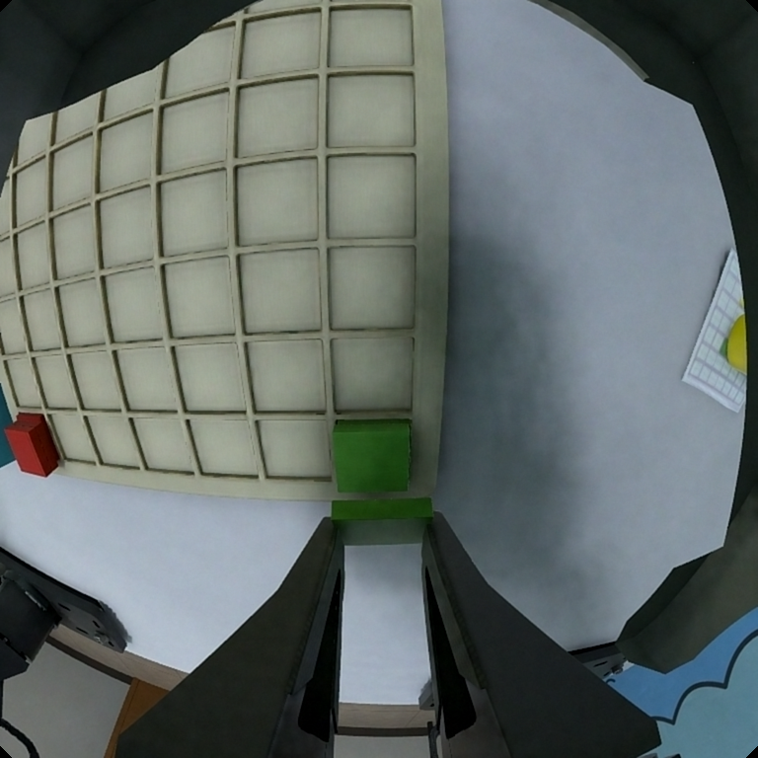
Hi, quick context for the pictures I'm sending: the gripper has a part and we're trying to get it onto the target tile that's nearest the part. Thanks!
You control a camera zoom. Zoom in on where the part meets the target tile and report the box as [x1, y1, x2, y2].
[260, 360, 490, 590]
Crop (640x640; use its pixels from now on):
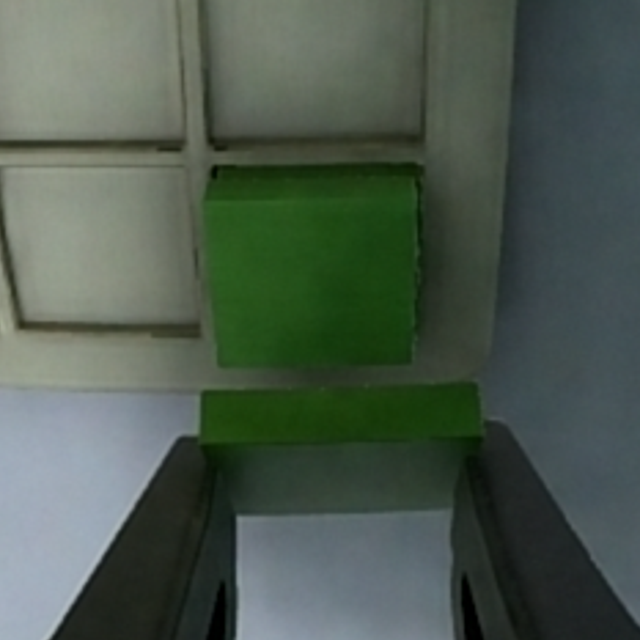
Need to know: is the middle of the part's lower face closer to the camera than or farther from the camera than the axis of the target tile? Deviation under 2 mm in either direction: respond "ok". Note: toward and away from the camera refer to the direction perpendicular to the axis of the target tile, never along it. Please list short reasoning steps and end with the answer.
Leading end at (340, 432), target tile at (312, 288)
Gap along the axis ≈ 25.8 mm
Pushed straight on, it lands at (335, 288)
Its miss has a component of 0.0 px closer to the camera
Scale that way ≈ 6.74 px/mm
Offset = 0.0 / 6.74 = 0.0 mm
=> ok
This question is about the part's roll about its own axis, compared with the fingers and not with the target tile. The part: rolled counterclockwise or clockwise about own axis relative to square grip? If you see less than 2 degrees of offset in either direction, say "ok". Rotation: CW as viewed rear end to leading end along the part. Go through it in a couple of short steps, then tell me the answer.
Across its leading end, its midline runs from (214, 434) to (465, 427)
Square in the fingers, that would run from (214, 434) to (465, 426)
So it's rolled about 0°
=> ok
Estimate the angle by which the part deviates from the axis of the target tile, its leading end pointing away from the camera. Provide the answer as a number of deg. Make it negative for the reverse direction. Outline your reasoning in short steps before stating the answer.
If it were straight, the part would be seen about 43° from end-on
It's seen about 71° from end-on
Its rear end leans 71 - 43 = 28° farther from the camera, so its leading end points closer to the camera
=> -28
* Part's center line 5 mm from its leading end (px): (341, 479)
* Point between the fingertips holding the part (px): (340, 463)
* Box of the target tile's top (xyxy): [199, 195, 418, 370]
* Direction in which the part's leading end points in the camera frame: [-0.03, -0.75, 0.66]
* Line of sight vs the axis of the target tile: 35 degrees
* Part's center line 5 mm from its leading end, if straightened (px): (341, 467)
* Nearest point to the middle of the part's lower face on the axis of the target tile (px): (311, 433)
